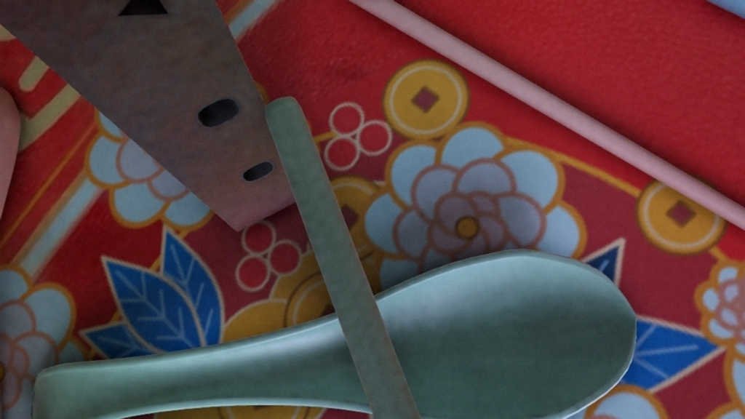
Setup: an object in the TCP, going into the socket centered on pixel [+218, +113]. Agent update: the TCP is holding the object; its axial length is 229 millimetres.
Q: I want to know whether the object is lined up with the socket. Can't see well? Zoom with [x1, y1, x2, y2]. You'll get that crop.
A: [170, 30, 410, 270]
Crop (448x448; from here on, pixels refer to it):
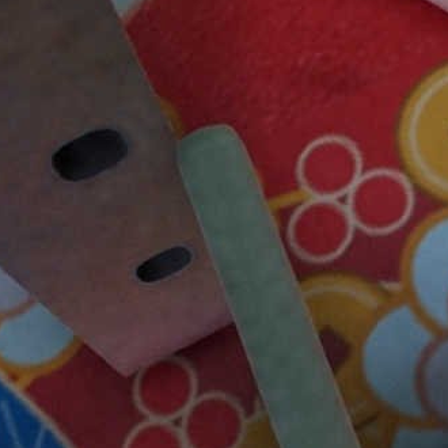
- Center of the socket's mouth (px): (90, 155)
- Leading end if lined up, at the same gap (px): (107, 190)

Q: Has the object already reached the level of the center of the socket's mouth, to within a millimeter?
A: No
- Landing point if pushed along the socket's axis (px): (185, 100)

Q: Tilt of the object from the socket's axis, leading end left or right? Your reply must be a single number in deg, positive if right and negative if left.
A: 7

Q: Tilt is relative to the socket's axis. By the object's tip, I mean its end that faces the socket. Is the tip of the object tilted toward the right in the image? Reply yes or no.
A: yes
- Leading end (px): (204, 134)

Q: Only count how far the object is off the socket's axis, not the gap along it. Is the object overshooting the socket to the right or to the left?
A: right

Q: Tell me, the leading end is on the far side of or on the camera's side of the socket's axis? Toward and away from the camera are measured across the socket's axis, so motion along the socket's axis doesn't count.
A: Camera's side

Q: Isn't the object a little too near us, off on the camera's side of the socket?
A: Yes
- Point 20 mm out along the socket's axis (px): (184, 345)

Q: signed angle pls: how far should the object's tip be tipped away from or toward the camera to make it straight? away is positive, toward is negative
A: +2°

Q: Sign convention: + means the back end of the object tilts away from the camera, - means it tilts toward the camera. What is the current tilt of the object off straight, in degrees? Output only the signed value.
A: +2
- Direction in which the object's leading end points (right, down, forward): [-0.36, -0.90, 0.24]
